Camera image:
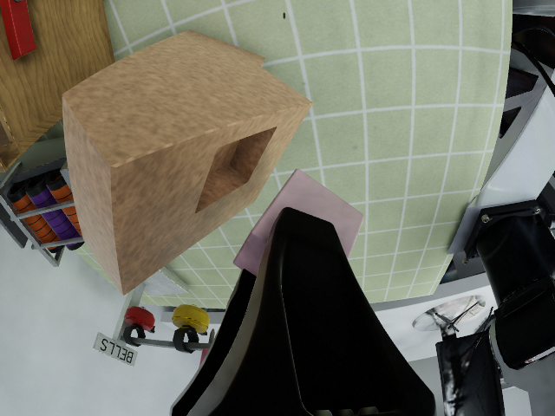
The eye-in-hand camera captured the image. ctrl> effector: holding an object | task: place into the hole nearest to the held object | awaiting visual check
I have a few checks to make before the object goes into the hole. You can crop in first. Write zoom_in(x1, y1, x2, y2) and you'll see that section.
zoom_in(110, 80, 320, 290)
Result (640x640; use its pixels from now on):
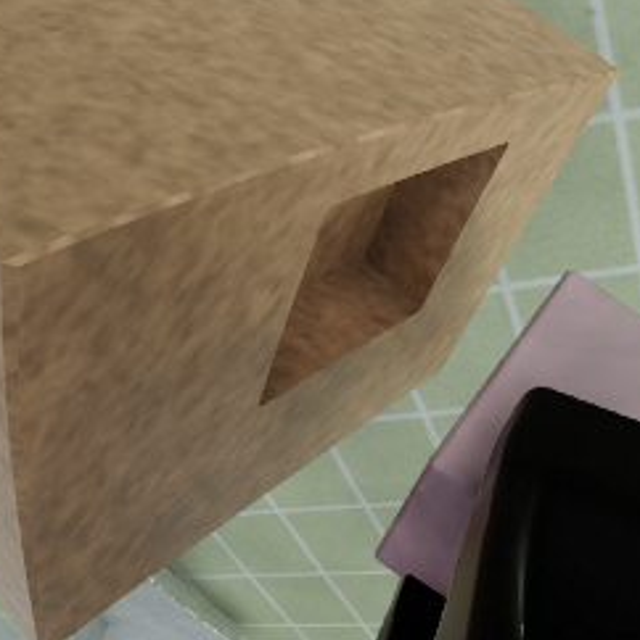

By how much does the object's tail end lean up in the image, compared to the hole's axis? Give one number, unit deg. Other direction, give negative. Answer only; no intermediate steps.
+8

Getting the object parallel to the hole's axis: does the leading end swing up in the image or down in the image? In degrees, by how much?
8° up

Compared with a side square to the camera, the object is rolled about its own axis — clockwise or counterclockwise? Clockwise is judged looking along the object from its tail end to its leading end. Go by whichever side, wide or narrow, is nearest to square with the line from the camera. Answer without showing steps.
clockwise

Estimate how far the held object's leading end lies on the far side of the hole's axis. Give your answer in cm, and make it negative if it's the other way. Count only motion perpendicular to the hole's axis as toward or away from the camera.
-0.57

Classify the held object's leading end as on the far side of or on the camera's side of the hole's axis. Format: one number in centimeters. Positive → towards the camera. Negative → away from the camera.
+0.57

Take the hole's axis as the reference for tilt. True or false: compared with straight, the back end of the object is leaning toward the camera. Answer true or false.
false

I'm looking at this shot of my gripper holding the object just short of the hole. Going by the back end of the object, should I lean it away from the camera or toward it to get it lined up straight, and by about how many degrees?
Toward the camera, 8°

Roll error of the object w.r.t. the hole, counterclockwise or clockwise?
counterclockwise

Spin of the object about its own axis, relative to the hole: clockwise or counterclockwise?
counterclockwise
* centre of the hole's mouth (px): [383, 270]
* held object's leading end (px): [465, 417]
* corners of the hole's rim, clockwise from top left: [328, 207], [510, 141], [419, 311], [257, 409]
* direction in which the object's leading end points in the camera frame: [-0.82, -0.57, 0.00]
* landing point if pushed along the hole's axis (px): [337, 300]
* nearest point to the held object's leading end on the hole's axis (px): [507, 380]
